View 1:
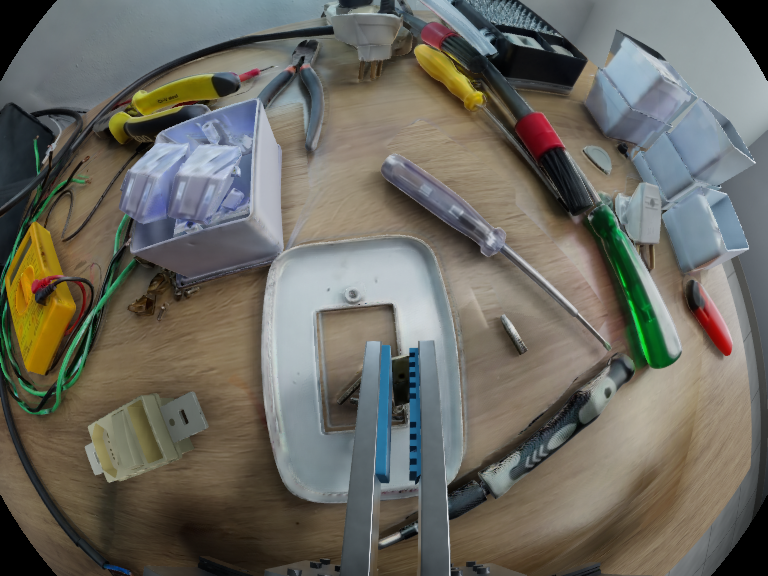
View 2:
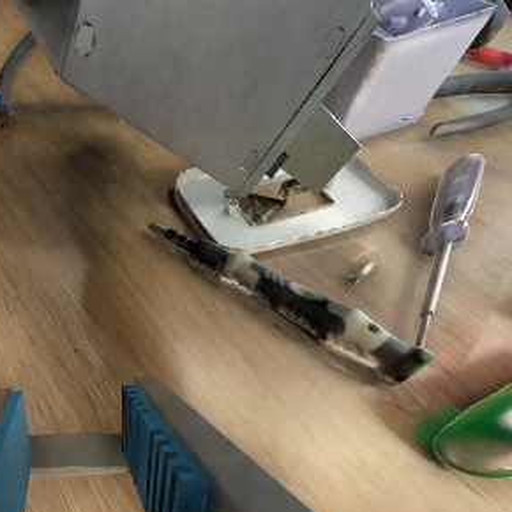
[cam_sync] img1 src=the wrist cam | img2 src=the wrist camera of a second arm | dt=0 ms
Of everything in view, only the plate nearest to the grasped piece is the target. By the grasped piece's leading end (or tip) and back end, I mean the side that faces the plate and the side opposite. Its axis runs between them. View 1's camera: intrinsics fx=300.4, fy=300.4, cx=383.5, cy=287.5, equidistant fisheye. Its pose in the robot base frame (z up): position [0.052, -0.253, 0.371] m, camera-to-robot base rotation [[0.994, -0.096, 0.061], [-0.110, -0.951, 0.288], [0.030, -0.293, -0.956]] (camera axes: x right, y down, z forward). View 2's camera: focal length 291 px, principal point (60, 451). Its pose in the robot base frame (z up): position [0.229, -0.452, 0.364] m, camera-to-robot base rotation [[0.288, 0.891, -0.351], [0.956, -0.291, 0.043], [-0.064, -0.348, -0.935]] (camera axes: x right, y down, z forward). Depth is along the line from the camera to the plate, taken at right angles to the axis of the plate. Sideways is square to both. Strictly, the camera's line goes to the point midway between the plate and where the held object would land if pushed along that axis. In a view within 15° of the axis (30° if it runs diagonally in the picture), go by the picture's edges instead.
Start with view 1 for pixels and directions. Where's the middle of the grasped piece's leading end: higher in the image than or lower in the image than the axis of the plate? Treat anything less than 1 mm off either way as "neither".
lower

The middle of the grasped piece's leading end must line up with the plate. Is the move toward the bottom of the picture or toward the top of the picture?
up

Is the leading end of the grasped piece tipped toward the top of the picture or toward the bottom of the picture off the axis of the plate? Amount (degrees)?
9° up

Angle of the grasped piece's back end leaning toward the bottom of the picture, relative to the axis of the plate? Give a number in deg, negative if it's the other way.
+9

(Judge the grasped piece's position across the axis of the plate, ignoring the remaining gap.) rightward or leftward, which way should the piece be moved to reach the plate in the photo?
leftward

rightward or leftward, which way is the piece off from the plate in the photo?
rightward
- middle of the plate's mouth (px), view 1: (359, 367)
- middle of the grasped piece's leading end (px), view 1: (400, 378)
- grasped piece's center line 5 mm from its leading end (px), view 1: (401, 380)
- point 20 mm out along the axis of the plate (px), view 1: (357, 365)
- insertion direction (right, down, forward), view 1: [-0.03, 0.29, 0.96]
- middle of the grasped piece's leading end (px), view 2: (297, 190)
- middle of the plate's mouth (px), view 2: (283, 189)
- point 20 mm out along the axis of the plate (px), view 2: (304, 149)
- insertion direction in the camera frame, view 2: [0.06, 0.35, 0.94]
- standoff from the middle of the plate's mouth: 9.1 mm
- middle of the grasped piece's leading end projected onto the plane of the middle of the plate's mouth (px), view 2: (287, 206)
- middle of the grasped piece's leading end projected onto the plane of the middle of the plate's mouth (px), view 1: (399, 378)

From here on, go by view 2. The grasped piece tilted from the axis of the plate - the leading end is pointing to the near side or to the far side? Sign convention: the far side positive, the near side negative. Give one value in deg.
+5

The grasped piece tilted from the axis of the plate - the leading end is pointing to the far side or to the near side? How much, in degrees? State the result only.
5° to the far side
